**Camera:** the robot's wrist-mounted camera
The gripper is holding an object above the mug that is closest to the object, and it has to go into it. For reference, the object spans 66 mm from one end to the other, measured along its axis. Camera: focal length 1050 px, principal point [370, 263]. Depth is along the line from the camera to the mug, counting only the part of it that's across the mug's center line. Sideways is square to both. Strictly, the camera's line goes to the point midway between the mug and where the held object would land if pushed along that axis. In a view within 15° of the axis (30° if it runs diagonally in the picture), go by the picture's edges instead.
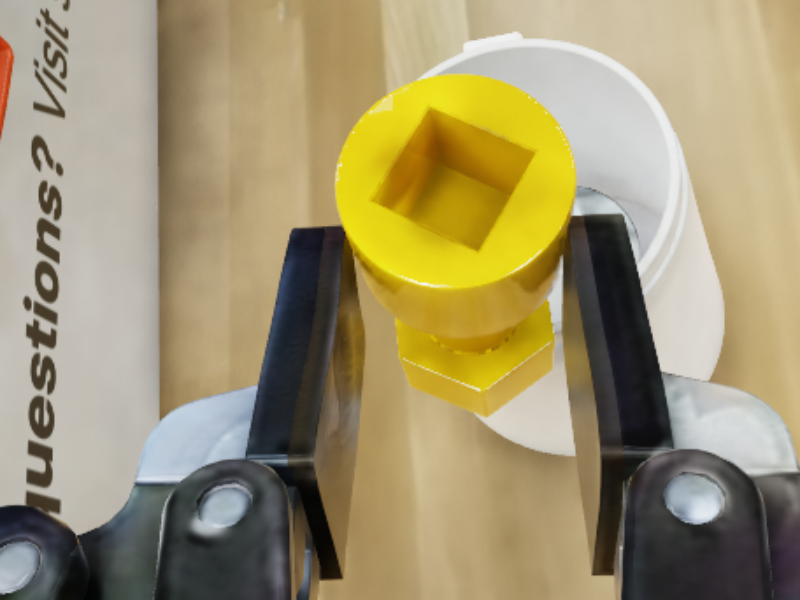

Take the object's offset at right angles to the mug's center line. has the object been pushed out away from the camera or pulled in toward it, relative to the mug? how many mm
pulled in toward the camera, 25.9 mm
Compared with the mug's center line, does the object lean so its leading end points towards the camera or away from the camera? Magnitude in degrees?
Away, 7 deg
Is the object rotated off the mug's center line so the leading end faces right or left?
Left
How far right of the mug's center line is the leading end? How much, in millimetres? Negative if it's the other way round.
-19.8
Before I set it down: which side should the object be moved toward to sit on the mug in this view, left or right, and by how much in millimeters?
Right, 19.8 millimeters
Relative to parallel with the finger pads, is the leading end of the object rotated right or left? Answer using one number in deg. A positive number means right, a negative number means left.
1
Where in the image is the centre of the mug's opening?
[507, 182]
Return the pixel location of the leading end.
[476, 339]
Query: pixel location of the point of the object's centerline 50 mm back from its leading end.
[461, 230]
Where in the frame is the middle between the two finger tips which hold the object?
[459, 276]
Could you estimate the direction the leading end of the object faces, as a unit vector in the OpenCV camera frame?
[0.13, 0.36, 0.92]
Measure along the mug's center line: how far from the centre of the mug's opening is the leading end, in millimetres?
3.8 mm
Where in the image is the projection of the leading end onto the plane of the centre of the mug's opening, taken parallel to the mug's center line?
[481, 345]
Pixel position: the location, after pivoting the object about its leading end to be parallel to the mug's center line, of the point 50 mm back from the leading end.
[387, 227]
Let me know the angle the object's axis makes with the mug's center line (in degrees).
12 deg
